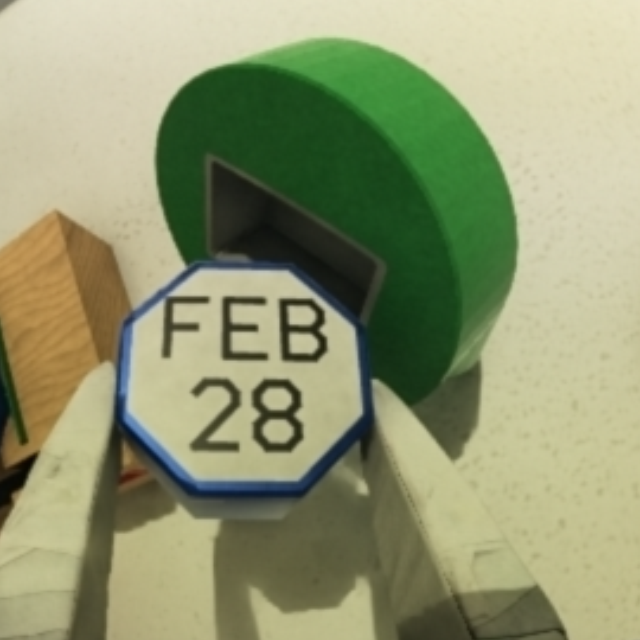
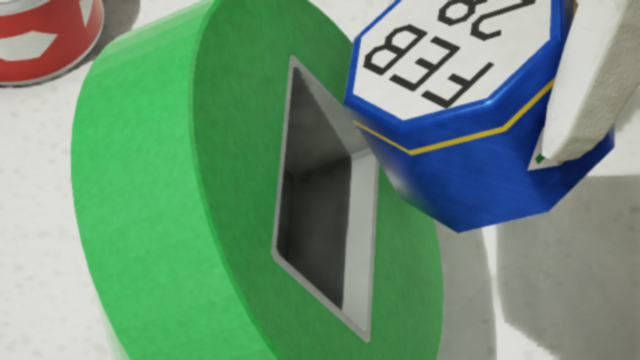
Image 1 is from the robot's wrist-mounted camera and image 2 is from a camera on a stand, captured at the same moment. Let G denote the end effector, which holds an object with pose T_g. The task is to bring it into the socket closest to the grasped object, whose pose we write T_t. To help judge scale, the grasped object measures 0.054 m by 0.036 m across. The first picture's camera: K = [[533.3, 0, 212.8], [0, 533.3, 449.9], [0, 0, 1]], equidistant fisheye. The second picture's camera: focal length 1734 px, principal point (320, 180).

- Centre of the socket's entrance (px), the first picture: (281, 256)
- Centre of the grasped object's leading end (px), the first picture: (315, 328)
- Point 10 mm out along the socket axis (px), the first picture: (256, 273)
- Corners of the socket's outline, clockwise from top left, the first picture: (211, 159), (378, 263), (346, 355), (211, 254)
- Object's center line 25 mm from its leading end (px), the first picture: (247, 391)
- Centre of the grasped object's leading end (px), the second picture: (377, 120)
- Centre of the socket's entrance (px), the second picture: (329, 196)
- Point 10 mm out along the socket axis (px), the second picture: (365, 184)
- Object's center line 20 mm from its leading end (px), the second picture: (453, 100)
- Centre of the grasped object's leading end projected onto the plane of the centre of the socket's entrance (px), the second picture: (341, 134)
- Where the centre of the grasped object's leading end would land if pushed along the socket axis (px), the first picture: (340, 307)

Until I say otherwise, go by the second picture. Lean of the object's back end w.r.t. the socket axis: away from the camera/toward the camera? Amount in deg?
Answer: 5.3° away

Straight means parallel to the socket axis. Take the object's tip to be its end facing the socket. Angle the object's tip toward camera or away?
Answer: away

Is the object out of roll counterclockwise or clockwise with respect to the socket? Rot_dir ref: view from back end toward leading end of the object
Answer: Clockwise

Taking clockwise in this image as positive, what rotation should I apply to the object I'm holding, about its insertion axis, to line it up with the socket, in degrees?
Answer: -7.4°

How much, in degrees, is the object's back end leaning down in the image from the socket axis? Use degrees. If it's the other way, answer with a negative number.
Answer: 4.9

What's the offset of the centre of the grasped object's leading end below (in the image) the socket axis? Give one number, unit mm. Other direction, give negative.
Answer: -13.2

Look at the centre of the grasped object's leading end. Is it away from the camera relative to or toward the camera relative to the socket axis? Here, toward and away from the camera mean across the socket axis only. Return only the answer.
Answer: Away

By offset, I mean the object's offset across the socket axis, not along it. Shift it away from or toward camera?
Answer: Toward

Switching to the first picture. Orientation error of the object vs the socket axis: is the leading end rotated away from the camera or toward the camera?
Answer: Toward

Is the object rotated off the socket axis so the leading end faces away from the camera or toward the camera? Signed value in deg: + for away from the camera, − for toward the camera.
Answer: -6.3
